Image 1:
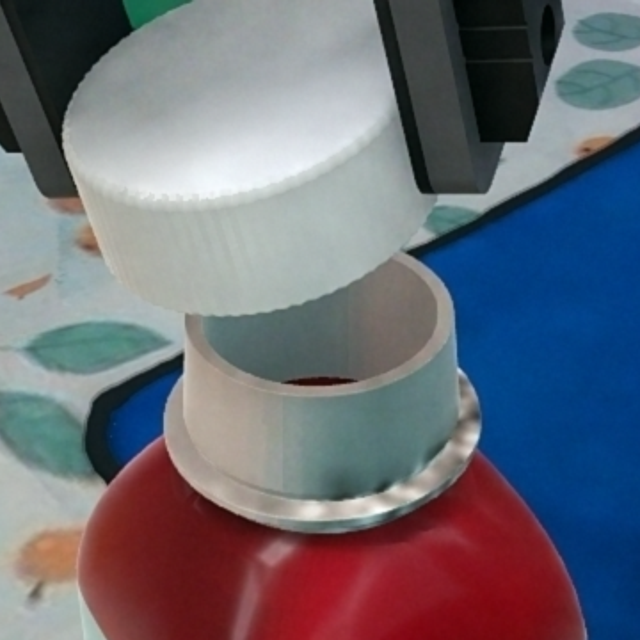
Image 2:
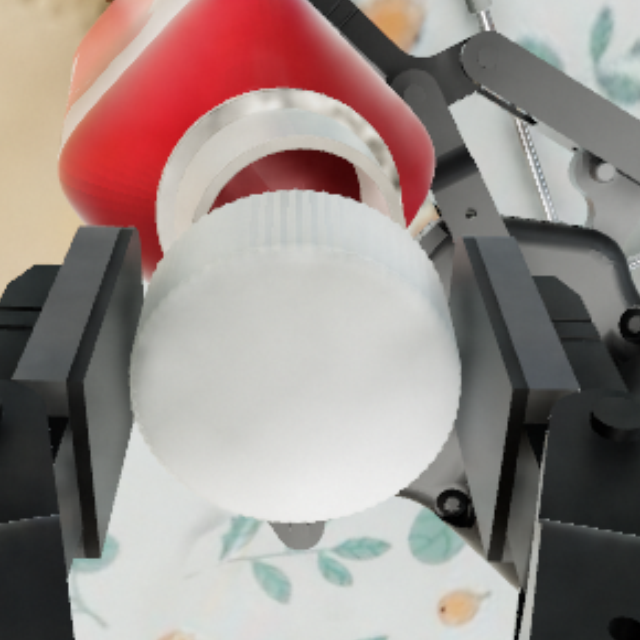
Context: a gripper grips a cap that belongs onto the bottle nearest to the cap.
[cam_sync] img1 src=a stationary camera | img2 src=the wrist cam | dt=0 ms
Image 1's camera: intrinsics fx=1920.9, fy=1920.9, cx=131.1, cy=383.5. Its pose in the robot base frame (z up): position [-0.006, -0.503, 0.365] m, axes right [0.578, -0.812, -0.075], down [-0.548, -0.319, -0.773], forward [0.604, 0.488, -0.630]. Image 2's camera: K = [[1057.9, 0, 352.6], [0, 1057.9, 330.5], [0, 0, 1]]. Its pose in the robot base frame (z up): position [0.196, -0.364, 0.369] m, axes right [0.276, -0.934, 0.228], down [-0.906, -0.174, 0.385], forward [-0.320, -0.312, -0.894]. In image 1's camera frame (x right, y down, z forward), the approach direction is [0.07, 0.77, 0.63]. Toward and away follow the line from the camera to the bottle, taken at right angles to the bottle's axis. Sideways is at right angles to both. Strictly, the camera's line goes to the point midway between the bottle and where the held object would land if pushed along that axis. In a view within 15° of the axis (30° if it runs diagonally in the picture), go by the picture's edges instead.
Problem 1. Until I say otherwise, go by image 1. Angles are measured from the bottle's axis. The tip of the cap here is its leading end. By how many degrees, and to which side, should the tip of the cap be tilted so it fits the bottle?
12° to the left
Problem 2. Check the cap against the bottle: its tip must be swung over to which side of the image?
Left
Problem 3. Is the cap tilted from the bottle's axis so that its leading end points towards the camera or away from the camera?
Away
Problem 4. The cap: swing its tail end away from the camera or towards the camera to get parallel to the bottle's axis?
Away
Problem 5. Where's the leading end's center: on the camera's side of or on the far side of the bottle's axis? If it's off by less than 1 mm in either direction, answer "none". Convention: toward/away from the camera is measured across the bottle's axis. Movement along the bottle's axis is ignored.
Camera's side
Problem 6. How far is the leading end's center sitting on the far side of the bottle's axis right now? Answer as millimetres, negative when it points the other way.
-3.8
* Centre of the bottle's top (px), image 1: (318, 310)
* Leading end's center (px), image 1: (269, 196)
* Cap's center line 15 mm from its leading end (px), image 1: (236, 92)
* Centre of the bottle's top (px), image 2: (300, 245)
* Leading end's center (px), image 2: (296, 329)
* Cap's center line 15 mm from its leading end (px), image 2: (296, 392)
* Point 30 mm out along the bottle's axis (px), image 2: (344, 321)
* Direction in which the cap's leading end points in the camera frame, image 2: [-0.04, -0.51, 0.86]
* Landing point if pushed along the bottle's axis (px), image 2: (273, 280)
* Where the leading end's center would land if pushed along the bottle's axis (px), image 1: (274, 330)
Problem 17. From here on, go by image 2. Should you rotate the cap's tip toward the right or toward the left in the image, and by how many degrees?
Toward the left, 13°
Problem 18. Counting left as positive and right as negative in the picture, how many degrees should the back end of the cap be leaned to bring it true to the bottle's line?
-13°
